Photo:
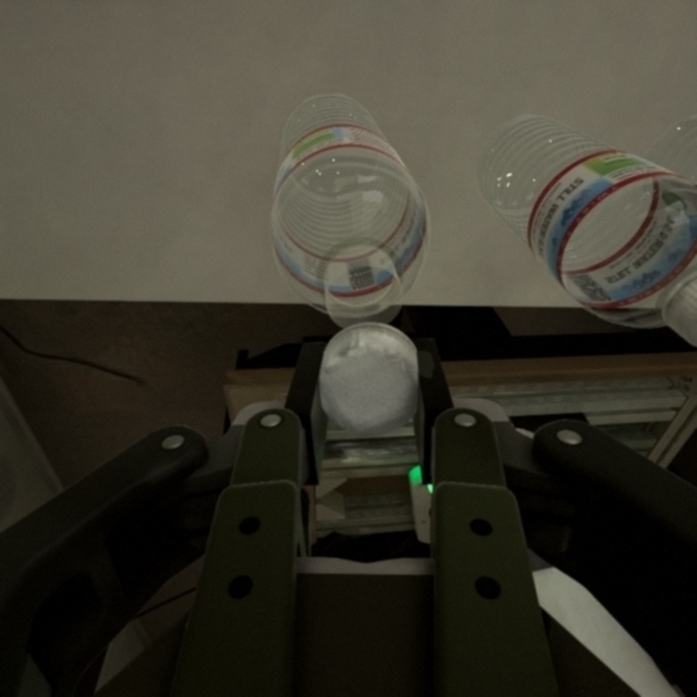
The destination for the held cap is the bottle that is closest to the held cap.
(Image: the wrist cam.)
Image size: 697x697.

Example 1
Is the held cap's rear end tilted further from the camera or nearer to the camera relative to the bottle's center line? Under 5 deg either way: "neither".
nearer

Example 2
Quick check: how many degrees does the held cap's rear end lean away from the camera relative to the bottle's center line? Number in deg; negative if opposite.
-14

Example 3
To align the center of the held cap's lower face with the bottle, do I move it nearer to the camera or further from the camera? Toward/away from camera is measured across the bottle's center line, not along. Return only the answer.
nearer

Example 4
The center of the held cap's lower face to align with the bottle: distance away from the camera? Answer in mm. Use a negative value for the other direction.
-9.1

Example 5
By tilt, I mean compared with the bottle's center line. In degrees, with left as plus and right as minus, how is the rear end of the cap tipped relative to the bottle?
+7°

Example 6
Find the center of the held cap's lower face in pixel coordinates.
(370,367)

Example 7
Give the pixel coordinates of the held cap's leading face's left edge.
(323,374)

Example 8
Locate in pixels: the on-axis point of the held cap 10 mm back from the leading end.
(369,385)

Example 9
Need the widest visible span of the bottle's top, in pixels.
88

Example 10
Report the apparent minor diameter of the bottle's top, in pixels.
77

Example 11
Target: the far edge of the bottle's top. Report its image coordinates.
(367,315)

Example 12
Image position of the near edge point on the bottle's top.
(352,239)

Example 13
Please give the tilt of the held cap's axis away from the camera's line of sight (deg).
29

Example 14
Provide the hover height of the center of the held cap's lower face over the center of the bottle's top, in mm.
34.6

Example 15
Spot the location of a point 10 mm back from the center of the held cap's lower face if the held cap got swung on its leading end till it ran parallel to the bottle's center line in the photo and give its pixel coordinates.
(375,391)

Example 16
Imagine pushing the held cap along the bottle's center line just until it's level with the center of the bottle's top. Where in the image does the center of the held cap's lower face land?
(358,303)
